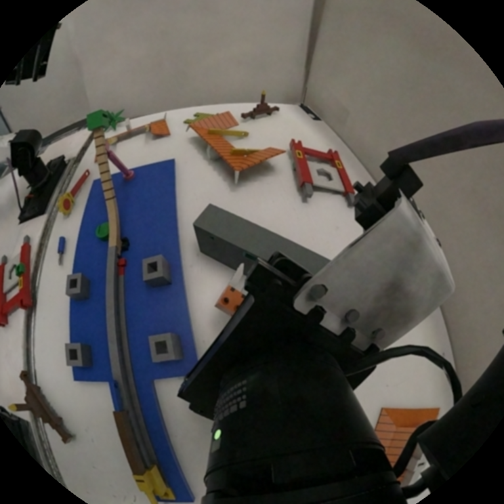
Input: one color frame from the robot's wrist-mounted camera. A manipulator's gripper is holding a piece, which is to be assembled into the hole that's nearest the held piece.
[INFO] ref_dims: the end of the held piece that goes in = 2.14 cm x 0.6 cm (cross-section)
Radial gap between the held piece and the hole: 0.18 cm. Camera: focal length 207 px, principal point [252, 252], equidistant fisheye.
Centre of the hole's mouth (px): [255, 259]
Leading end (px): [249, 268]
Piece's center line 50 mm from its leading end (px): [226, 309]
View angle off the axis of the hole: 64°
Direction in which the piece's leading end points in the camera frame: [0.43, -0.72, 0.54]
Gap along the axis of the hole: 12.5 mm
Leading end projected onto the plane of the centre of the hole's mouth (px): [254, 259]
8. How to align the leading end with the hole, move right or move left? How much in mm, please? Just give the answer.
Right, 0.1 mm
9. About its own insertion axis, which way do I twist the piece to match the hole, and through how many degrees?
Counterclockwise, through 16 degrees.
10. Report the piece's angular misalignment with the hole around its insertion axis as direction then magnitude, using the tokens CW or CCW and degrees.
CW 16
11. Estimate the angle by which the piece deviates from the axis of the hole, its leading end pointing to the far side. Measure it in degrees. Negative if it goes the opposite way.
+6
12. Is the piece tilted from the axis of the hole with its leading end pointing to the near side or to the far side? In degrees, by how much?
Far side, 6°
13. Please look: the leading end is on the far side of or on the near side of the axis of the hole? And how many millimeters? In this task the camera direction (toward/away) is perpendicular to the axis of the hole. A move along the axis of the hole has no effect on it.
Hard to tell from this view: probably between 2.0 mm to the near side and 9.0 mm to the far side. A closer look or another angle would help.
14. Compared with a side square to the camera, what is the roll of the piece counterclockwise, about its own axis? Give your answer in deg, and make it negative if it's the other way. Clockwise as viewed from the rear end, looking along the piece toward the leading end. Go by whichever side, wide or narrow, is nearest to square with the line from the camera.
-8
